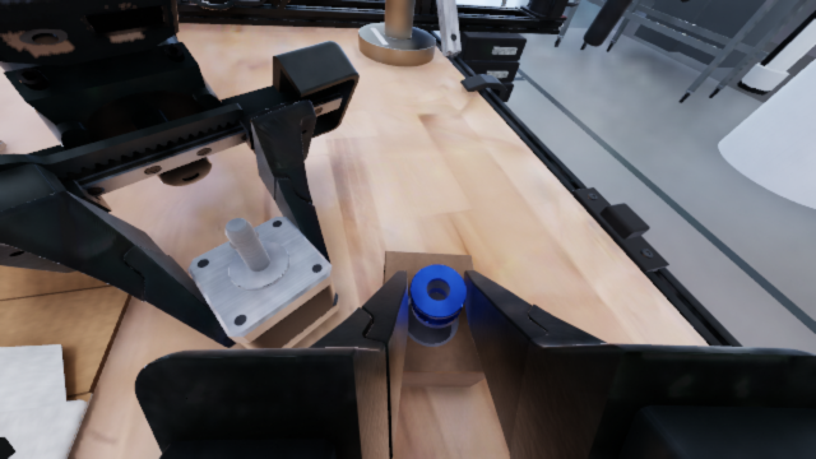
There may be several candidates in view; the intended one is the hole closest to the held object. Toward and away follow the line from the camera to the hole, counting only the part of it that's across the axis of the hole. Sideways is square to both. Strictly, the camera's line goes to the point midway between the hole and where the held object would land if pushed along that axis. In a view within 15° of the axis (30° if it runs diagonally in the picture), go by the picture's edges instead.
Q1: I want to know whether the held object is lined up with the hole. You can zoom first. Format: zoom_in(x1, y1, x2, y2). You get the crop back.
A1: zoom_in(370, 220, 500, 350)
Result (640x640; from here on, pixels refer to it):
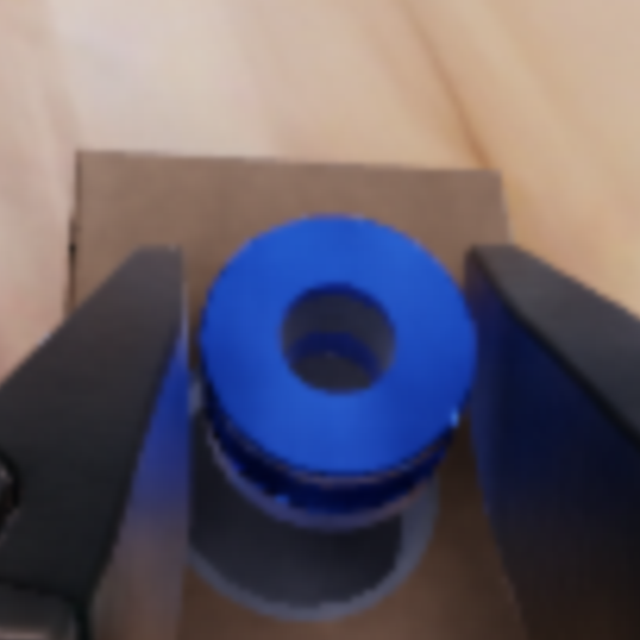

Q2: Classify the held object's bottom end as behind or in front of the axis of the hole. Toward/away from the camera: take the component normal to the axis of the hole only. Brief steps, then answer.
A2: Bottom at (326, 404), hole at (295, 468)
Gap along the axis ≈ 8.2 mm
Pushed straight in, it lands at (308, 443)
Its miss has a component of 28.6 px away from the viewer
Scale that way ≈ 11.02 px/mm
Offset = 28.6 / 11.02 = 2.6 mm
Answer: Behind

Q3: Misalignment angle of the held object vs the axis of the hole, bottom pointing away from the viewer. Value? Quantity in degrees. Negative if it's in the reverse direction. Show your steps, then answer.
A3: Bottom at (326, 404)
10 mm back along its center line: (334, 358)
If it were straight, that would be at (352, 349)
The difference has a component of 15.1 px toward the viewer
At about 11.88 px/mm, that's 15.1 / 11.88 = 1.3 mm
Its rear end leans asin(1.3 / 10) = 7° that way, so its bottom points away from the viewer
Answer: +7

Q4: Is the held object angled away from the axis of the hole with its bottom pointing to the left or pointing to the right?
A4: Right

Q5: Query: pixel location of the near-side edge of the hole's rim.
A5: (239, 588)

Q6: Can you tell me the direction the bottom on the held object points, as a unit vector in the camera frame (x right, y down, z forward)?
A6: [0.03, 0.57, 0.82]

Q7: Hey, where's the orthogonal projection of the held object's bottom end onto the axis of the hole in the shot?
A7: (313, 430)
